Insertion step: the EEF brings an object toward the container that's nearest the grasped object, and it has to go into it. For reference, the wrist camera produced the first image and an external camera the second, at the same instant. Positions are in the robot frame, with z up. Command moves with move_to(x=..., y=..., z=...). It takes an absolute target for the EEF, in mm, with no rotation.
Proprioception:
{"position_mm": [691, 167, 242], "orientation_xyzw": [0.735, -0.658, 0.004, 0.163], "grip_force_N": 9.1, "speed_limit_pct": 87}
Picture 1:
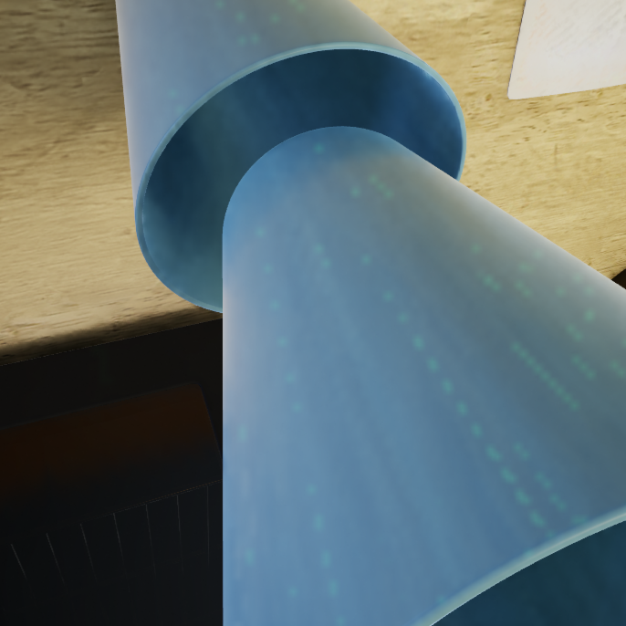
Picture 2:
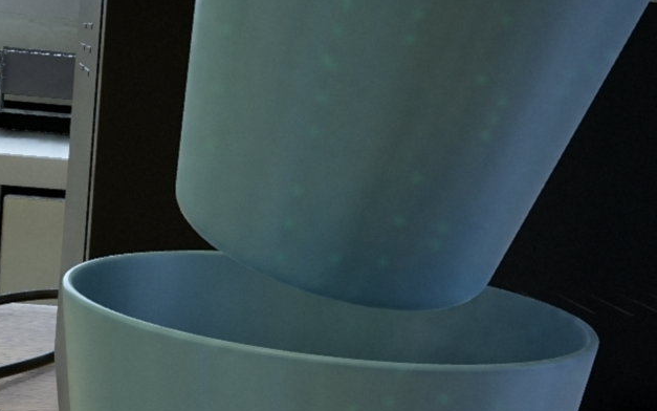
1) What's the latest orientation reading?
[0.735, -0.658, 0.004, 0.163]

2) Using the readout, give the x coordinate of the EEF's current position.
691 mm
